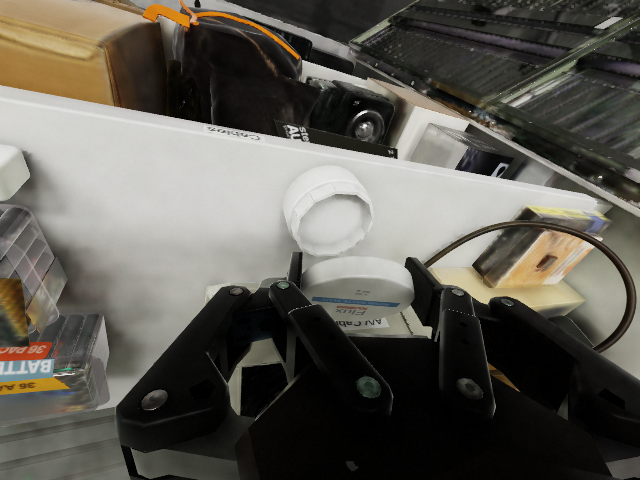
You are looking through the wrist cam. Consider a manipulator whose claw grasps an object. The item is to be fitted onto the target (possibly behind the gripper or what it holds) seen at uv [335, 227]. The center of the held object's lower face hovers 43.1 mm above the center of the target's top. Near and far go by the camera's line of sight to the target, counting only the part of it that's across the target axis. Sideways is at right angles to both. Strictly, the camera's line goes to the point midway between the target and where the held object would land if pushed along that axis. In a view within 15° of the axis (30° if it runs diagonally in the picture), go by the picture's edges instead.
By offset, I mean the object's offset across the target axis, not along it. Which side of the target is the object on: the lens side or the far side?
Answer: the far side

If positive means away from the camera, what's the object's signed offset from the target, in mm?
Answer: +4.6 mm

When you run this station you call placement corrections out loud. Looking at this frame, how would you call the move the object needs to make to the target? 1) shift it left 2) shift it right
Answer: 2

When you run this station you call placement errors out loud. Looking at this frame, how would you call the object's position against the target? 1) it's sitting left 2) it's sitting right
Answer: 1

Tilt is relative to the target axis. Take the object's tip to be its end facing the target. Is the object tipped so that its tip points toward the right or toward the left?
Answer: Its tip points toward the right.

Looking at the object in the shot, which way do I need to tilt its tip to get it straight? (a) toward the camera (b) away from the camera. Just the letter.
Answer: b

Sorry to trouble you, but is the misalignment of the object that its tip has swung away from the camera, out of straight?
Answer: No

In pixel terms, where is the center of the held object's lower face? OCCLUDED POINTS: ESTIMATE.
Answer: (354, 282)

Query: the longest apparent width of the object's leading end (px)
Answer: 112 px

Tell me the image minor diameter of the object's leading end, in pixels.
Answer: 48 px

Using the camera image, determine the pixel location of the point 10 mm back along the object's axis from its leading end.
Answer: (355, 299)

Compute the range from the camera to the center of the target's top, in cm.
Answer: 18.3 cm

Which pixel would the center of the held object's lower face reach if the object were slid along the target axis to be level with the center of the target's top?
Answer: (331, 234)

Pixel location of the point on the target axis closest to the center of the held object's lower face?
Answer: (360, 275)

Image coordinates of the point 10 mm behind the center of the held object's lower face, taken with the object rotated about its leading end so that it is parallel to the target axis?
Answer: (360, 296)
